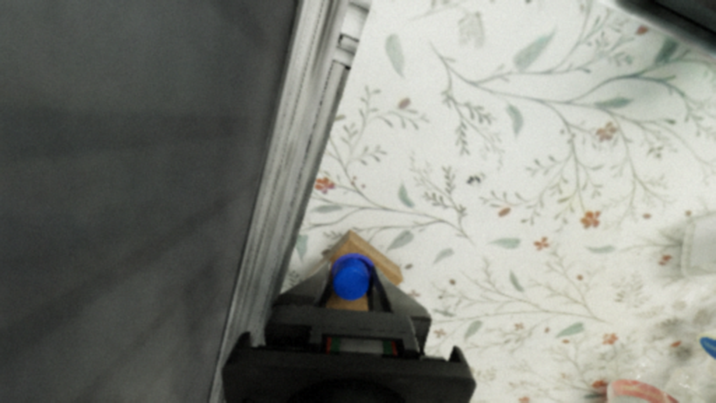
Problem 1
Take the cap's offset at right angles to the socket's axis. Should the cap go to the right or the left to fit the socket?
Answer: It should go to the right.

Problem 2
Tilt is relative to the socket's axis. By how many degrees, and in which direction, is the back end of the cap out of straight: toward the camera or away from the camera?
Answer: 6.4°, toward the camera
